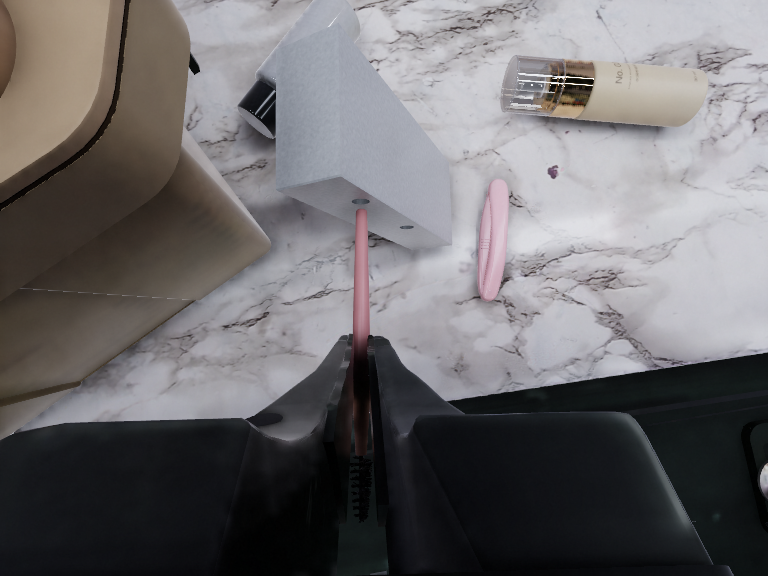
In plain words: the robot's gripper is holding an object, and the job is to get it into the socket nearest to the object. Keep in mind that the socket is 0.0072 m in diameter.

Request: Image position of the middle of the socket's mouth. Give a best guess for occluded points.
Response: [360, 201]

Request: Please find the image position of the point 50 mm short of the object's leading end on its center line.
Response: [361, 331]

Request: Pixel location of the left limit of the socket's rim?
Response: [351, 201]

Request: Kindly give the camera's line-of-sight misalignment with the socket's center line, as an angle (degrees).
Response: 72°

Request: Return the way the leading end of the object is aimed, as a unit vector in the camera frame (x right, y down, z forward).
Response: [-0.01, -0.98, 0.18]

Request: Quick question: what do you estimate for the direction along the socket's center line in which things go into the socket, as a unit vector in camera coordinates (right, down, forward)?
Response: [-0.03, -0.99, 0.10]

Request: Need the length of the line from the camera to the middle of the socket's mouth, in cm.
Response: 15.7 cm

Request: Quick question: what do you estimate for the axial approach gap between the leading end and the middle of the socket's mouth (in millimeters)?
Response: 1.5 mm

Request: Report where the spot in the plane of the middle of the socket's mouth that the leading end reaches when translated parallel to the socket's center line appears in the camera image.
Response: [361, 206]

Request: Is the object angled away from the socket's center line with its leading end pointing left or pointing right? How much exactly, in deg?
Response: right, 1°

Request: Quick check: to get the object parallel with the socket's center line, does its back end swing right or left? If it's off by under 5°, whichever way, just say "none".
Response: none

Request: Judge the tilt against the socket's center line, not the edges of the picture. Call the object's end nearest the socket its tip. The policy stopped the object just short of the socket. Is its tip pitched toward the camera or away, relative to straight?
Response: Its tip is pitched away from the camera.

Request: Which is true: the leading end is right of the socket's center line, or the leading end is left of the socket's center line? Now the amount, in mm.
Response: right, 0.3 mm

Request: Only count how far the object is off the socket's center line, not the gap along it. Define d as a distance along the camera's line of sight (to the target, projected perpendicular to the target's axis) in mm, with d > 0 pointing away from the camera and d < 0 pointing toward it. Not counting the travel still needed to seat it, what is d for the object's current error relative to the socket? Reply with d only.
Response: 6.3

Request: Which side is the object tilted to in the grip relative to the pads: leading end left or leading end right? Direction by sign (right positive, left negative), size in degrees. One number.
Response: 1
